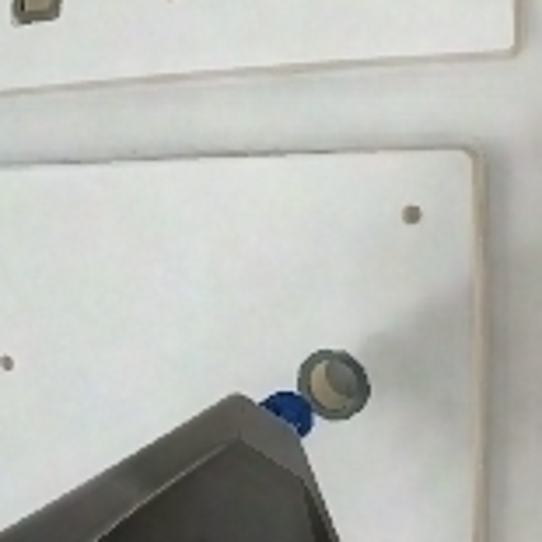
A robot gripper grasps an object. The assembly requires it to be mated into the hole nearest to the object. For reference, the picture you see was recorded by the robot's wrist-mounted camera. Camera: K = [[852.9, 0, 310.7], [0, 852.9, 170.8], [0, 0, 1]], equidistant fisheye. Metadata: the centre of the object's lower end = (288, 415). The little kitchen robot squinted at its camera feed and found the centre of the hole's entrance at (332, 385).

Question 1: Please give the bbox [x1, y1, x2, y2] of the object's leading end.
[263, 389, 314, 441]
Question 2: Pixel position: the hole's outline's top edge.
(332, 360)
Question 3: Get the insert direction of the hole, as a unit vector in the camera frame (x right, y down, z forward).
[0.31, 0.02, 0.95]
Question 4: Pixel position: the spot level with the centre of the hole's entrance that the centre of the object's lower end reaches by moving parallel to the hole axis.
(321, 391)
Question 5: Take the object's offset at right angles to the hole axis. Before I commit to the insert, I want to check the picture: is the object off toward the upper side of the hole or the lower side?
It's off toward the lower side in the picture.
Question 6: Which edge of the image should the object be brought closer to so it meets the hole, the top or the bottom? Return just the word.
top
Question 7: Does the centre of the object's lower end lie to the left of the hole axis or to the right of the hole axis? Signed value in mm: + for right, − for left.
-2.1
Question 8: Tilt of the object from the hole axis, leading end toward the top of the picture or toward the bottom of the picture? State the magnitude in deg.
Unclear from this view: somewhere between 8 deg up and 39 deg down. A closer look or another angle would help.
